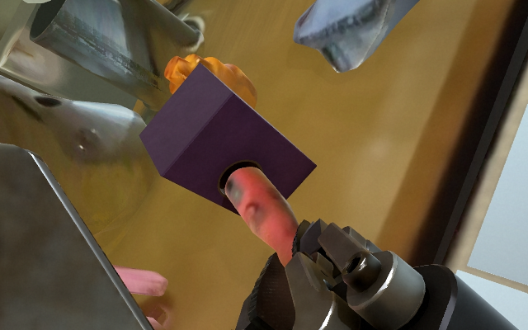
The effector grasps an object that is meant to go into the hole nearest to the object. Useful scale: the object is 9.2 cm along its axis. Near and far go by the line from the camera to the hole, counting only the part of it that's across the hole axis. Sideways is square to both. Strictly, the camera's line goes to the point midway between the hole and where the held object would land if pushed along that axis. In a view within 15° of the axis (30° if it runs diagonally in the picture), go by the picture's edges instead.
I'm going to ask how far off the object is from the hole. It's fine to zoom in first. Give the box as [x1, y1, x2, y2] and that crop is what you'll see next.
[150, 130, 320, 300]
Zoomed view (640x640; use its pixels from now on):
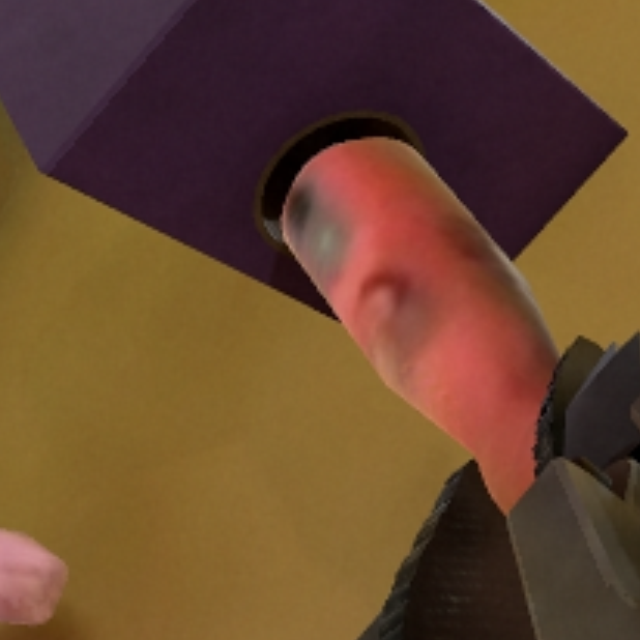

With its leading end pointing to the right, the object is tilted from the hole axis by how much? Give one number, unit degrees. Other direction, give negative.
1

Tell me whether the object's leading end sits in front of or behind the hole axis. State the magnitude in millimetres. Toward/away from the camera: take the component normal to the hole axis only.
3.7 mm in front

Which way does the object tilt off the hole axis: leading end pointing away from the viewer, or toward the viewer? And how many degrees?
0°

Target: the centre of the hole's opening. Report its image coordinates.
[343, 186]

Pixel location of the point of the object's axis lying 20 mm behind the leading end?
[409, 271]

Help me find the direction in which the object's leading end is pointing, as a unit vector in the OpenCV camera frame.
[-0.48, -0.55, 0.69]

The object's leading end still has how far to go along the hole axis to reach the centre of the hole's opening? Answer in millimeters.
3.2 mm

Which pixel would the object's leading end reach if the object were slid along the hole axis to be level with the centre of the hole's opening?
[332, 171]
